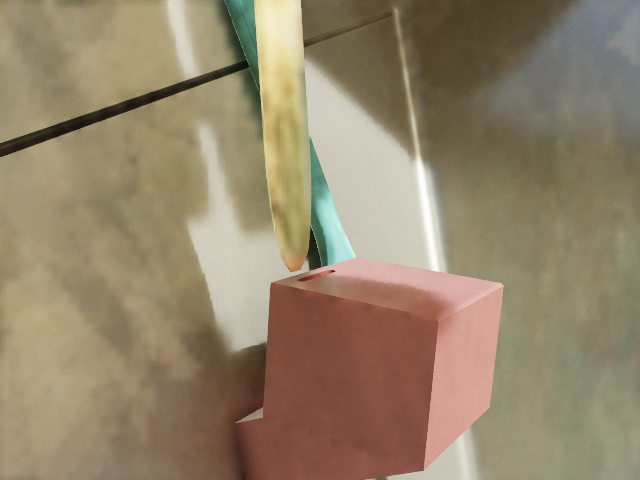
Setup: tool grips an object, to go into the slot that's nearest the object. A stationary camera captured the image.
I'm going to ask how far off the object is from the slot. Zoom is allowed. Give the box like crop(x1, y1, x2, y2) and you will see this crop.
crop(90, 20, 450, 380)
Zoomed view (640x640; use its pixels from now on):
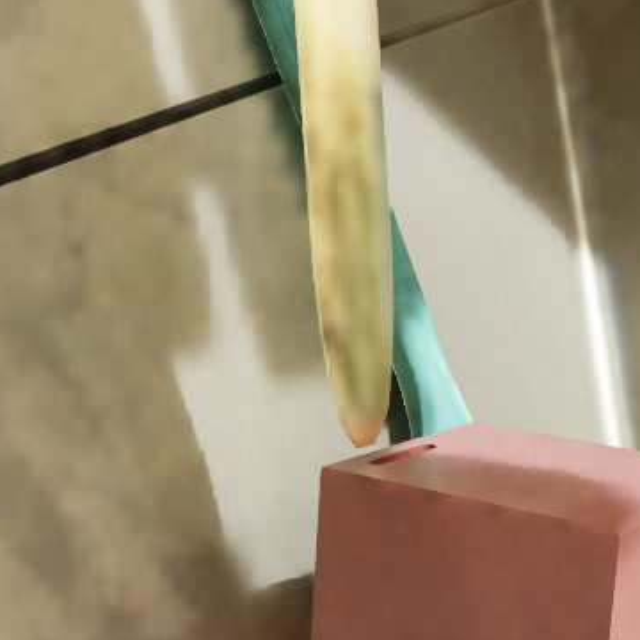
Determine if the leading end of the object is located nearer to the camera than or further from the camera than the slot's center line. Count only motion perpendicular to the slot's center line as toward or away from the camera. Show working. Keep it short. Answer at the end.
Leading end at (365, 446), slot at (403, 454)
Gap along the axis ≈ 2.0 mm
Pushed straight in, it lands at (364, 461)
Its miss has a component of 10.0 px nearer to the camera
Scale that way ≈ 1.78 px/mm
Offset = 10.0 / 1.78 = 5.6 mm
Answer: nearer
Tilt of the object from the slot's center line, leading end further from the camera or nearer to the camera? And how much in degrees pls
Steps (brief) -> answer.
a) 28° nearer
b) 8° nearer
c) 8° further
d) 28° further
If it were straight, the object would be seen about 77° from end-on
It's seen about 85° from end-on
Its rear end leans 85 - 77 = 8° further from the camera, so its leading end points nearer to the camera
Answer: b
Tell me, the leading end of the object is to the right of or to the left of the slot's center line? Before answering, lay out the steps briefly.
Leading end at (365, 446), slot at (403, 454)
Gap along the axis ≈ 2.0 mm
Pushed straight in, it lands at (364, 461)
Its miss has a component of 38.6 px to the left
Scale that way ≈ 7.67 px/mm
Offset = 38.6 / 7.67 = 5.0 mm
Answer: left
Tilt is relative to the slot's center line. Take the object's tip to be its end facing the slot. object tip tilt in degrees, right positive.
7
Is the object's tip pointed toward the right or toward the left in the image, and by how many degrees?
Toward the right, 7°
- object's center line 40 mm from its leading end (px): (348, 131)
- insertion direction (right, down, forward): [-0.07, 0.98, 0.18]
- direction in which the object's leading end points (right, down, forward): [0.05, 1.00, 0.05]
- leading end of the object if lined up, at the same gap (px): (404, 439)
